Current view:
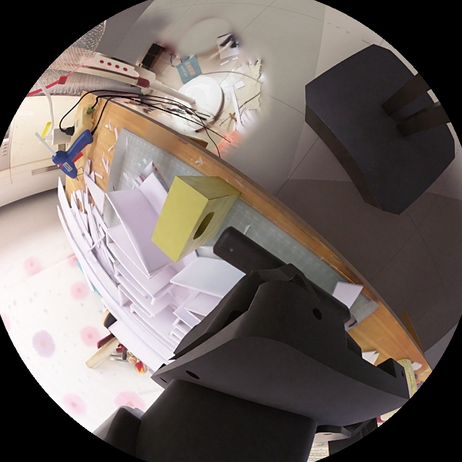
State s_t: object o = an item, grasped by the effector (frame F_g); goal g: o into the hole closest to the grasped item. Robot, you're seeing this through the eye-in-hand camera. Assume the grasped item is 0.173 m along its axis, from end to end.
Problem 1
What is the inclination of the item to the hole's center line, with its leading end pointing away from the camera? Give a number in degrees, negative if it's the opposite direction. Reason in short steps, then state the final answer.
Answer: If it were straight, the item would be seen about 81° from end-on
It's seen about 88° from end-on
Its rear end leans 88 - 81 = 7° further from the camera, so its leading end points nearer to the camera
Final answer: -7

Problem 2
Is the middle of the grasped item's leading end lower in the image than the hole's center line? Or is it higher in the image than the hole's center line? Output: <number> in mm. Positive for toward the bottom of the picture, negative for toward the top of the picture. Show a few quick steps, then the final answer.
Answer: Leading end at x=219, y=237, hole at x=203, y=225
Gap along the axis ≈ 16.3 mm
Pushed straight in, it lands at x=202, y=224
Its miss has a component of 0.3 px toward the top of the picture
Scale that way ≈ 1.32 px/mm
Offset = 0.3 / 1.32 = 0.2 mm
Final answer: -0.2

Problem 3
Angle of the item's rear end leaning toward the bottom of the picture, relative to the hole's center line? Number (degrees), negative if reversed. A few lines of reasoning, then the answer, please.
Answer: Leading end at x=219, y=237
50 mm back along its center line: x=274, y=274
If it were straight, that would be at x=273, y=279
The difference has a component of 5.0 px toward the top of the picture
At about 1.35 px/mm, that's 5.0 / 1.35 = 3.7 mm
Its rear end leans asin(3.7 / 50) = 4° that way, so its leading end points toward the bottom of the picture
Final answer: -4
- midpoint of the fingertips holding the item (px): x=285, y=279
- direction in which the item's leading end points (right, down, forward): [-0.83, -0.56, 0.00]
